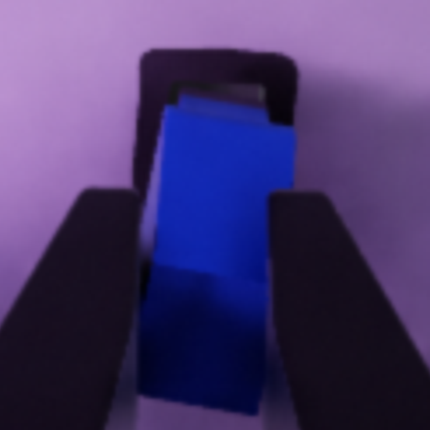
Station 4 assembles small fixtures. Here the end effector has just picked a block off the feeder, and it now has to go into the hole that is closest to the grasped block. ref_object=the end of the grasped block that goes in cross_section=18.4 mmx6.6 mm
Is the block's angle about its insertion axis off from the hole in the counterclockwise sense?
No.
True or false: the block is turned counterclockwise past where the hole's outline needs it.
False
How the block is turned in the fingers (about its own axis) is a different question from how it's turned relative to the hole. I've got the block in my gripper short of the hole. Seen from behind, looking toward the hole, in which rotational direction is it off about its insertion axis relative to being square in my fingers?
Clockwise
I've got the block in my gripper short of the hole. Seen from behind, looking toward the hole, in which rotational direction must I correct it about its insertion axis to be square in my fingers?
Counter-clockwise
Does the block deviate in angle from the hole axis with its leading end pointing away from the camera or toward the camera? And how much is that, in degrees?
Toward, 5°
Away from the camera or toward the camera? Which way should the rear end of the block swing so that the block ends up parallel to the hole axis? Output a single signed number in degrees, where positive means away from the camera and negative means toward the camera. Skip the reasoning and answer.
-5
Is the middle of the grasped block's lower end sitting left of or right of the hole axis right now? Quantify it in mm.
Left, 0.8 mm
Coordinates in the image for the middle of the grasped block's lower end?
[200, 204]
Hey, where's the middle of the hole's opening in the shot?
[211, 203]
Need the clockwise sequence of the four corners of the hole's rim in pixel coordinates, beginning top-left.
[168, 79], [266, 83], [252, 323], [157, 319]
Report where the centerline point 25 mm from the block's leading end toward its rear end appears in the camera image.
[204, 335]
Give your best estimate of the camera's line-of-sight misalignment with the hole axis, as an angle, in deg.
16°
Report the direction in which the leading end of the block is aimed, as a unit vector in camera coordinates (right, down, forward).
[0.03, -0.33, 0.94]
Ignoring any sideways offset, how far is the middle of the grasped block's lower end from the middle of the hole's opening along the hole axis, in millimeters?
1.7 mm
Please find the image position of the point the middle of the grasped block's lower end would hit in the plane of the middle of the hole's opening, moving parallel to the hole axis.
[200, 198]
